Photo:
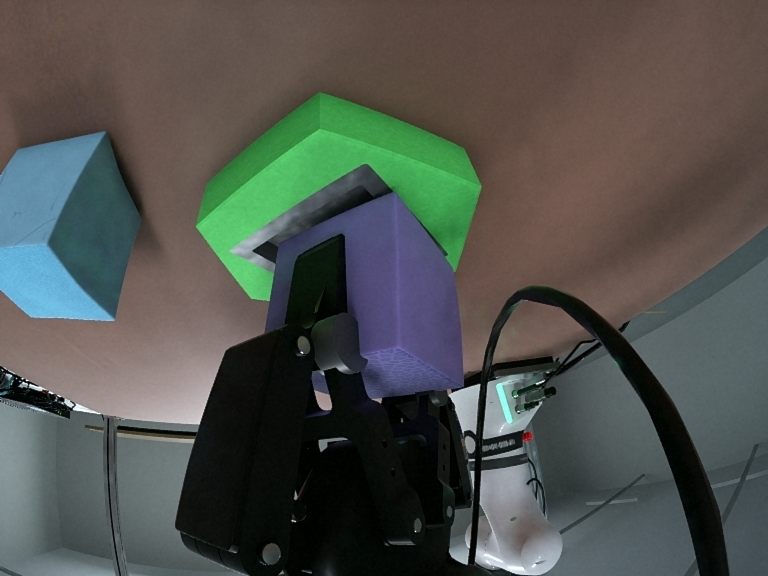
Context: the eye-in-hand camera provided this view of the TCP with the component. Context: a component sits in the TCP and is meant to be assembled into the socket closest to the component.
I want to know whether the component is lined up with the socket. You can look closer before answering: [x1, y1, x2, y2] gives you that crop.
[200, 20, 610, 430]
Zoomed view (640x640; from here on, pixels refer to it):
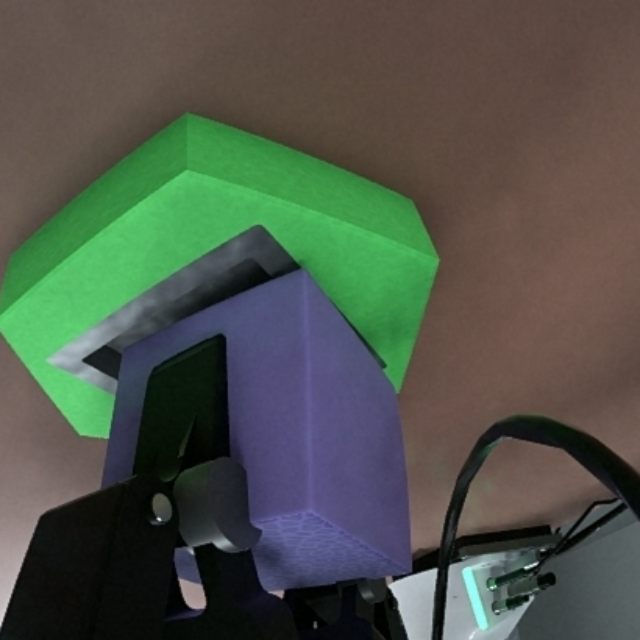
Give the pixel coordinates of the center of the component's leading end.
(265, 366)
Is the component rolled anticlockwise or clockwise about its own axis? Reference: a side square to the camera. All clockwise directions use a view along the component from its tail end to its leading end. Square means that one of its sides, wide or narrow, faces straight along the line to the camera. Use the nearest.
Anticlockwise
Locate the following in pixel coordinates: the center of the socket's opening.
(225, 361)
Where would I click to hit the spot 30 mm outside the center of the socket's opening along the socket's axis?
(233, 449)
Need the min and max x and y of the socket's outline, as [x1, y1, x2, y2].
[79, 256, 359, 429]
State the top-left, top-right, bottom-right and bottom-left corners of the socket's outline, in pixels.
(79, 360), (251, 256), (359, 365), (210, 429)
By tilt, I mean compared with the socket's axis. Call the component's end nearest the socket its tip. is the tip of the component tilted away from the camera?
yes
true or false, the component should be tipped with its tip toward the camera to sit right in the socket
true
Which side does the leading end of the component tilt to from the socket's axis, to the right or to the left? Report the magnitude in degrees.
8 degrees right
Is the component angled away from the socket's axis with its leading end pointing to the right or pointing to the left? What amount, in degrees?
8 degrees right
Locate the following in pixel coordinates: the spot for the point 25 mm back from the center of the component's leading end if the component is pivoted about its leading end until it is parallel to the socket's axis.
(276, 442)
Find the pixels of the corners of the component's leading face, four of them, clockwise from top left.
(121, 346), (304, 264), (396, 387), (241, 432)
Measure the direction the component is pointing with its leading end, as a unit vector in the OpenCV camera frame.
[0.00, -0.87, 0.50]
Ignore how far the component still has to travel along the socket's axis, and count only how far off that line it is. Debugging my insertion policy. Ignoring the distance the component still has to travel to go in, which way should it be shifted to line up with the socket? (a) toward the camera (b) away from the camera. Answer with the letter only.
b
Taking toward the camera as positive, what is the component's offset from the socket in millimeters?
3.7 mm
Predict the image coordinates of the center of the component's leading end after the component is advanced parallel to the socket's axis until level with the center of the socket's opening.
(263, 350)
